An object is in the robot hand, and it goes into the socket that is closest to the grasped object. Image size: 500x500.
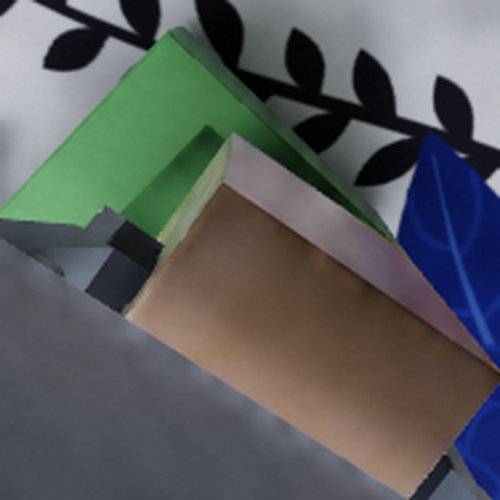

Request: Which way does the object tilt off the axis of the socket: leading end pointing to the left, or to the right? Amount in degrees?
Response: Right, 1 deg
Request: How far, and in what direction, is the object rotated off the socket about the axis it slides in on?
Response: 9 degrees counterclockwise
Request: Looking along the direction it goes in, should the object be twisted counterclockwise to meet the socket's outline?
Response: No.
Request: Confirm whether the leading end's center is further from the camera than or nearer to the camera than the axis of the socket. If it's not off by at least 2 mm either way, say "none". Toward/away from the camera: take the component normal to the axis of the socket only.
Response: Nearer
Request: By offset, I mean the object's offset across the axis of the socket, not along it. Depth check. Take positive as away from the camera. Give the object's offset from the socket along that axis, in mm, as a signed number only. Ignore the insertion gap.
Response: -4.1
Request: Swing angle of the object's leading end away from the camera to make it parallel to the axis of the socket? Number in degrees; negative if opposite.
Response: -5
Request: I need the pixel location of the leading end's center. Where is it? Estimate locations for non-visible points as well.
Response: (258, 275)
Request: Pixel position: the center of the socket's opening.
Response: (211, 264)
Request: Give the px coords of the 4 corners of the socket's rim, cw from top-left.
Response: (207, 123), (354, 259), (215, 391), (64, 270)
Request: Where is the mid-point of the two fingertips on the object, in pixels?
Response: (257, 342)
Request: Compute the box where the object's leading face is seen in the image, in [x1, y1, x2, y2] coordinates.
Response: [111, 130, 403, 412]
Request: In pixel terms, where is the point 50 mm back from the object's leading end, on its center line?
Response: (263, 391)
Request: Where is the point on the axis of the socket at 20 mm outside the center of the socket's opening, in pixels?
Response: (208, 301)
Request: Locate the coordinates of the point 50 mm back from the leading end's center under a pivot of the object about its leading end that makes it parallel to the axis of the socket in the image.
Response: (269, 415)
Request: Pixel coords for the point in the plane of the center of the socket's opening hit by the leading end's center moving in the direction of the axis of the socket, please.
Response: (256, 251)
